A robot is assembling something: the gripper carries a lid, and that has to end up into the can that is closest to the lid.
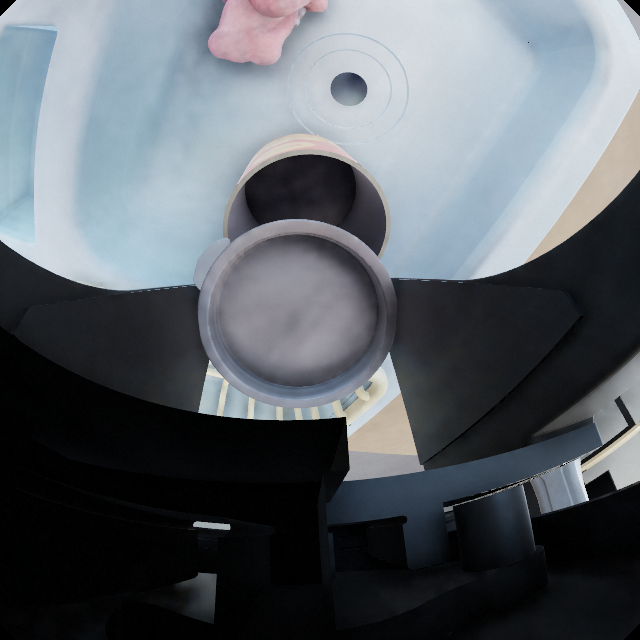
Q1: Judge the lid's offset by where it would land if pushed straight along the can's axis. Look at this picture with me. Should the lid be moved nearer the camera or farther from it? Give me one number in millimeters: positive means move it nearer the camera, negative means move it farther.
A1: +20.1 mm

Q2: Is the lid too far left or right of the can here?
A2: left

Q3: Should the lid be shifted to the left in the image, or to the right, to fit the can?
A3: It should be shifted to the right.

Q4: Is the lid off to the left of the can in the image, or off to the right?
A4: It's off to the left.

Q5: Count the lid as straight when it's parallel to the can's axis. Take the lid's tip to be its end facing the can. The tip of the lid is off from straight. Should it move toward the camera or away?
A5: toward
